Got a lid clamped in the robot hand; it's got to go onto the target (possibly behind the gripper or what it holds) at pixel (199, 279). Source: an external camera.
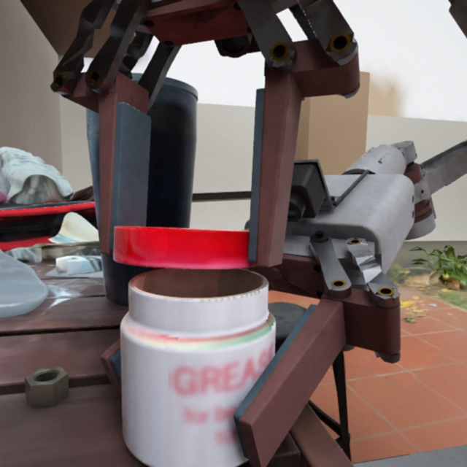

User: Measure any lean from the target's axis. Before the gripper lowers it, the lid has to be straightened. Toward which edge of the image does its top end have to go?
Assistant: Left
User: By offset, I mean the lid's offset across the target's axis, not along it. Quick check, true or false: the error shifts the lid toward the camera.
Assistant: False
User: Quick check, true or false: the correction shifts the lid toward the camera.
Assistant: True
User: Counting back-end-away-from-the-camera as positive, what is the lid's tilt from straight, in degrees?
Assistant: 6 degrees
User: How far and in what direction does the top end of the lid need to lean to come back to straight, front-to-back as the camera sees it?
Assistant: 6° toward the camera
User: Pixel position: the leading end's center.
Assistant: (188, 260)
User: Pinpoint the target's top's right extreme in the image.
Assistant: (267, 278)
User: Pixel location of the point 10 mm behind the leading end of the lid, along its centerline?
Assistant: (189, 235)
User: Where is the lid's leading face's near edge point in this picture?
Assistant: (187, 269)
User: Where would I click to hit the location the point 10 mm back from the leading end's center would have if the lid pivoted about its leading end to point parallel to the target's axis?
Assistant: (188, 235)
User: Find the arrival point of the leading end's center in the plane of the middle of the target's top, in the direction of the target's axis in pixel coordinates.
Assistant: (188, 274)
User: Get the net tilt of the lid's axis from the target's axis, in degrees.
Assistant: 6°
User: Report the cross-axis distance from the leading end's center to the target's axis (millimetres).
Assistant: 9 mm
